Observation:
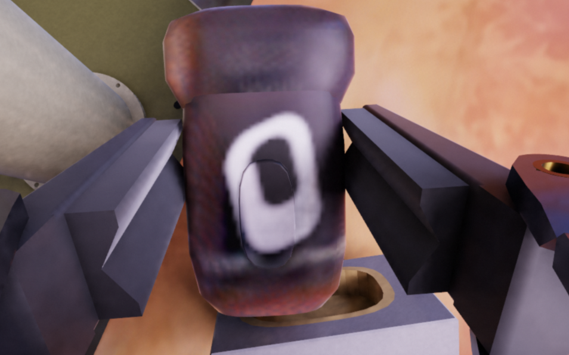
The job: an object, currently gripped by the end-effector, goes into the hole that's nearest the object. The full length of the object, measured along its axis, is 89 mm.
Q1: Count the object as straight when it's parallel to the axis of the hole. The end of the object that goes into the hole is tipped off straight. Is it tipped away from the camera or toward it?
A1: toward

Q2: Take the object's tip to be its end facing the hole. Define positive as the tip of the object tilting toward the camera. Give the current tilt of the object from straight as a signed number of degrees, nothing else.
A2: 5.8

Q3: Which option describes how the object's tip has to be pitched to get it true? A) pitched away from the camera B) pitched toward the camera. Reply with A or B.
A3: A

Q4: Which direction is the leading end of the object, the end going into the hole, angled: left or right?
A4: left

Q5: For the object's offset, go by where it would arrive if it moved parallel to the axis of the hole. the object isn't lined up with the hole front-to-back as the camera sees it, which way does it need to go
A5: back, away from the camera

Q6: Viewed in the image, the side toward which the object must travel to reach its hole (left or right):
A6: Right

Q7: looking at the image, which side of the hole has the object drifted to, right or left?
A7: left
